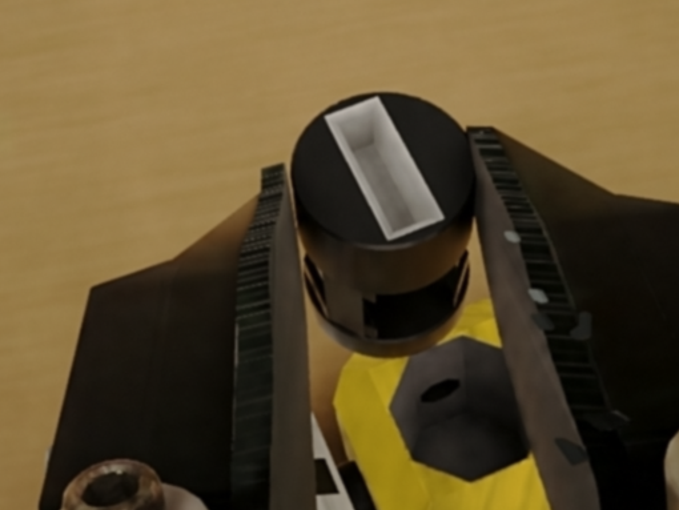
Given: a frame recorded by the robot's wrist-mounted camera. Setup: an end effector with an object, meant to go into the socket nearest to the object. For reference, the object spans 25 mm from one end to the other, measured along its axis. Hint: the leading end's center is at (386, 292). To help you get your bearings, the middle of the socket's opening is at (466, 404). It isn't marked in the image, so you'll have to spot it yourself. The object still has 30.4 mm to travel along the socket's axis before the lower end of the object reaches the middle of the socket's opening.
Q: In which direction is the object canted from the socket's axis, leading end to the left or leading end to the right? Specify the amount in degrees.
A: 3.0° left
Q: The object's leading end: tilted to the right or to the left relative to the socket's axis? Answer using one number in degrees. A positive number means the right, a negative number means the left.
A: -3.0
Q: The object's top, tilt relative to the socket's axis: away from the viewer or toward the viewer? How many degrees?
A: 0.3° toward
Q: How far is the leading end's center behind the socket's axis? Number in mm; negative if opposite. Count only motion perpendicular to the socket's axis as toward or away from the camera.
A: 1
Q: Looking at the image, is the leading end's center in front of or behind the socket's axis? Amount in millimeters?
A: 1 mm behind
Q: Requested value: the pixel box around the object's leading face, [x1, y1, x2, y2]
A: [309, 224, 464, 364]
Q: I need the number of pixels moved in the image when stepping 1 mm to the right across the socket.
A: 8.2
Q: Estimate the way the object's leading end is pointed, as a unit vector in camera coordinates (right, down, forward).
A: [0.10, 0.57, 0.81]
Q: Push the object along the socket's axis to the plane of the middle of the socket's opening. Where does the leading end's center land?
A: (403, 404)
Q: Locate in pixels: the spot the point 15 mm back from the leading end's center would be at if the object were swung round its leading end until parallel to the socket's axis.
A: (376, 221)
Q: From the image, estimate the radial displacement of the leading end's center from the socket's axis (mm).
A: 8
